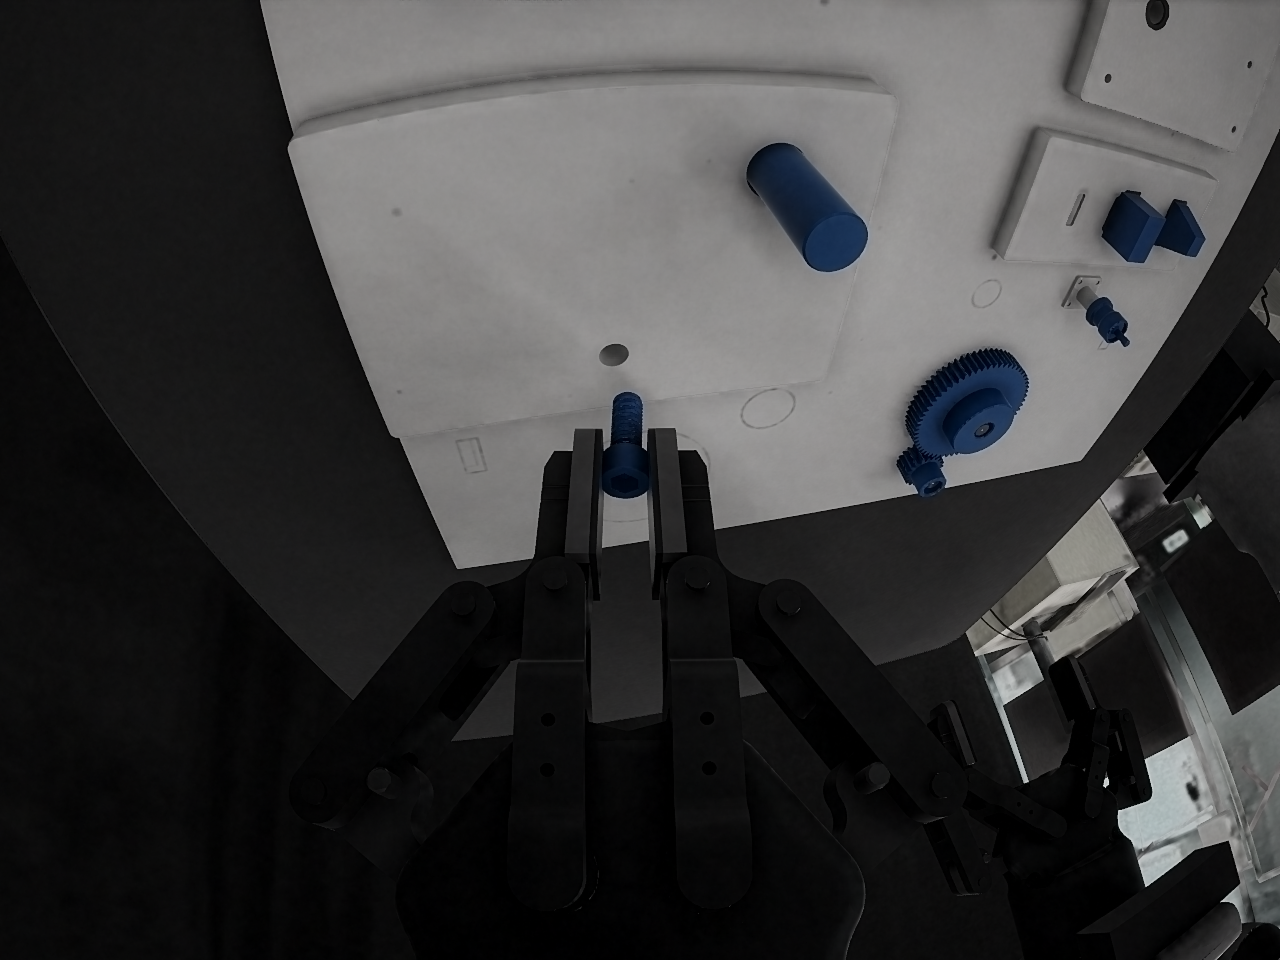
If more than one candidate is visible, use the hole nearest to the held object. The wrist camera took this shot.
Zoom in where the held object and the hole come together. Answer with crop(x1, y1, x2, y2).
crop(530, 320, 760, 550)
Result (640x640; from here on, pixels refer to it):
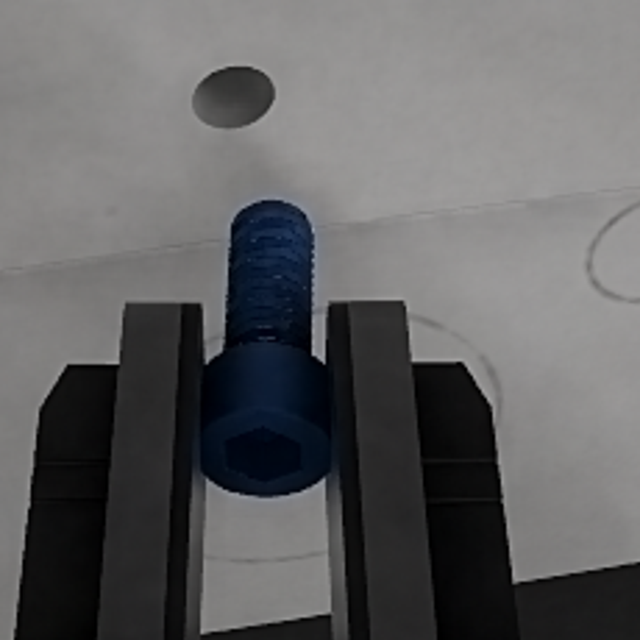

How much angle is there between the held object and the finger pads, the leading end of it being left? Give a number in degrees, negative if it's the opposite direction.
-2

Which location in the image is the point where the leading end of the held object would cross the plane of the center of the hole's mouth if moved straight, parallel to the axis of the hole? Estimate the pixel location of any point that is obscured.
(231, 69)

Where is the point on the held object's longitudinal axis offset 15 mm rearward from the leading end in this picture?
(267, 343)

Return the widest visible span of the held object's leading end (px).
84

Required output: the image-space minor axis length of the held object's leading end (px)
59

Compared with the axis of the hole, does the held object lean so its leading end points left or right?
right

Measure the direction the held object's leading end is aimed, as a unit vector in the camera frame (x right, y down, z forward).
[0.01, -0.78, 0.62]

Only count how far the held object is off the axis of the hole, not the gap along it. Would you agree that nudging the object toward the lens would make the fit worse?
Yes

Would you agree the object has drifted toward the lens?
Yes

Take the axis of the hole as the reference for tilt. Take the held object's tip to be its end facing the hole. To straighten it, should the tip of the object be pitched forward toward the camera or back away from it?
The tip should be pitched forward toward the camera.

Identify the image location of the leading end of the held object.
(272, 229)

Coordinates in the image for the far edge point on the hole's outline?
(240, 127)

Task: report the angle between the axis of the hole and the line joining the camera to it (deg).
43

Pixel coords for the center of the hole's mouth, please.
(233, 98)

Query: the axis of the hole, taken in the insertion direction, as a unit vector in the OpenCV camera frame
[-0.19, -0.79, 0.59]
